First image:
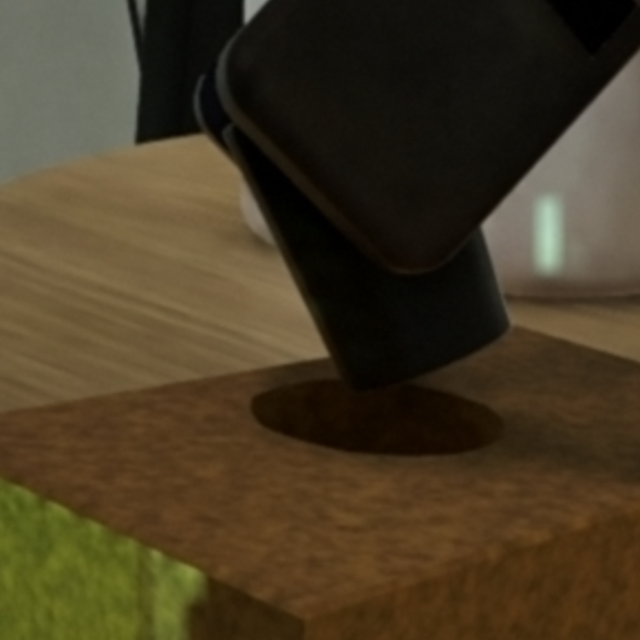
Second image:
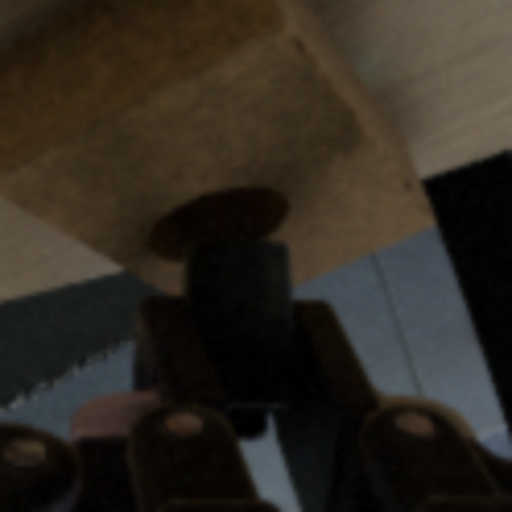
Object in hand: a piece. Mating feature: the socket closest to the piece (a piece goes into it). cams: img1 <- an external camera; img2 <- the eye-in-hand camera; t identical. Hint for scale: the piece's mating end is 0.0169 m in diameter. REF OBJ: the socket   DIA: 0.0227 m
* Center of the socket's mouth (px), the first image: (379, 415)
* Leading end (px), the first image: (430, 359)
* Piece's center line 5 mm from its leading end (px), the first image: (408, 304)
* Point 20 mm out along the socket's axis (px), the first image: (393, 179)
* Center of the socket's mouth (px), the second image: (218, 226)
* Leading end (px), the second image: (237, 243)
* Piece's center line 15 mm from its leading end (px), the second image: (236, 345)
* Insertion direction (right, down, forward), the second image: [-0.19, -0.90, 0.39]
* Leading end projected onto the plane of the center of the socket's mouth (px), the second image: (227, 212)
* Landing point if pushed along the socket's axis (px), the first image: (425, 418)

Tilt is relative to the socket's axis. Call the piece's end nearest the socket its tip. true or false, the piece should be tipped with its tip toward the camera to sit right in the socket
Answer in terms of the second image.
false

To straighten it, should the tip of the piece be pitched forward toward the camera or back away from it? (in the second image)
The tip should be pitched back away from the camera.

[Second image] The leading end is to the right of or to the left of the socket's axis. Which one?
Right

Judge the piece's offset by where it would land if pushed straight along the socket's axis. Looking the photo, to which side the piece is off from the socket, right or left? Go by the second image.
Right

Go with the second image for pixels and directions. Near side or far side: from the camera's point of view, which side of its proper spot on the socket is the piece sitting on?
Near side

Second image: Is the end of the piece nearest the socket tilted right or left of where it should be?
right

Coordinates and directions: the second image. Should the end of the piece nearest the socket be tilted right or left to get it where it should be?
left
